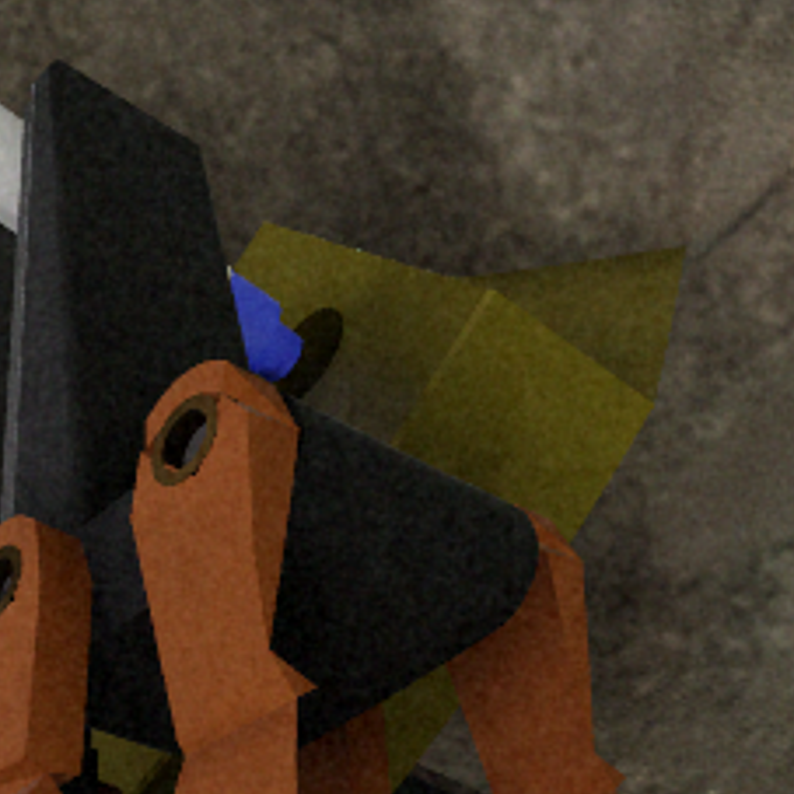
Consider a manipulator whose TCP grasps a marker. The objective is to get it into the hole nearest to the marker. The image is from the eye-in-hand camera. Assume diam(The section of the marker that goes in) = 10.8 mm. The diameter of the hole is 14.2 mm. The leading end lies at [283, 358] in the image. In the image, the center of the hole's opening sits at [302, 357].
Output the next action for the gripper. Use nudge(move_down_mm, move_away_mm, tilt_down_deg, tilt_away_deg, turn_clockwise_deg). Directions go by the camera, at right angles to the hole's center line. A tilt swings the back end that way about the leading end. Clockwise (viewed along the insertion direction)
nudge(-1.3, -0.9, 0, 0, 0)
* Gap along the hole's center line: 1.5 mm
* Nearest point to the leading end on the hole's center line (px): [293, 351]
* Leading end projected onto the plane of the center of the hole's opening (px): [293, 364]
